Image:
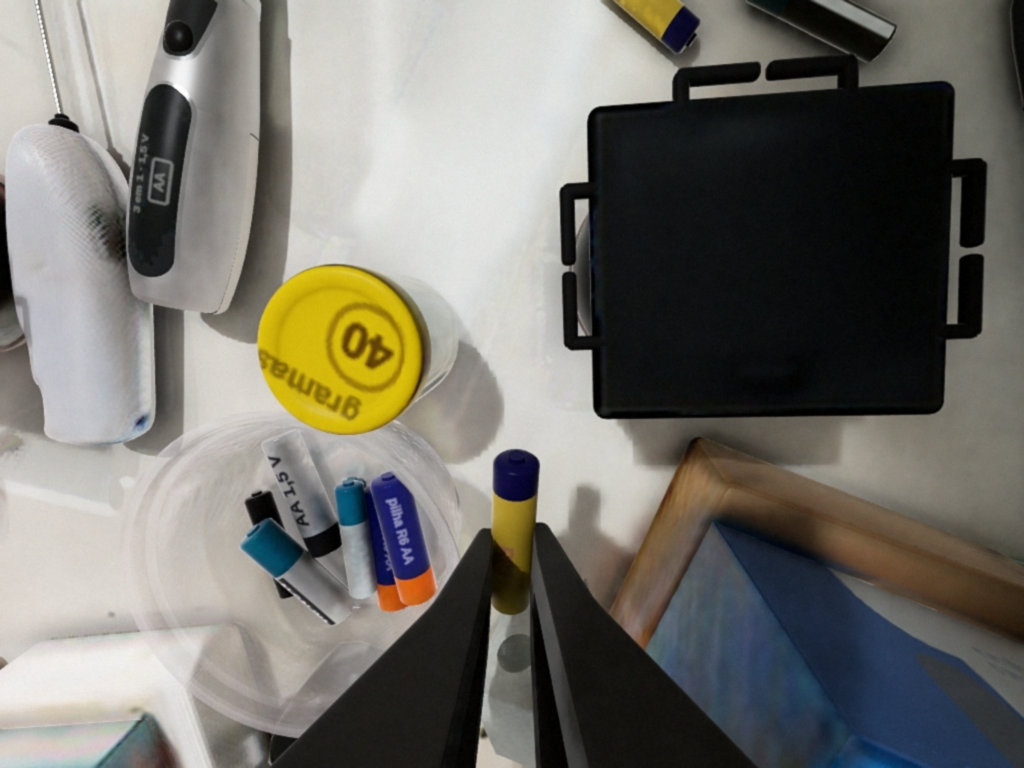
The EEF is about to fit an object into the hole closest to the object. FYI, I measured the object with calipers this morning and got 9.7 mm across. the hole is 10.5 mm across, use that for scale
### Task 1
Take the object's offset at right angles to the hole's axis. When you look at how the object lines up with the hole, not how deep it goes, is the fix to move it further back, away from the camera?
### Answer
Yes

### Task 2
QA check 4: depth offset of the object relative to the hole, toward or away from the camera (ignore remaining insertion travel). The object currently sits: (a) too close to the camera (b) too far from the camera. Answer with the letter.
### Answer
a

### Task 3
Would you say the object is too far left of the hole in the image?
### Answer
No

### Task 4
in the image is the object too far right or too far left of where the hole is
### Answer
too far right

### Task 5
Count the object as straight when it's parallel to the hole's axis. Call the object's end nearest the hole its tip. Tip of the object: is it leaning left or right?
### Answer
Left.
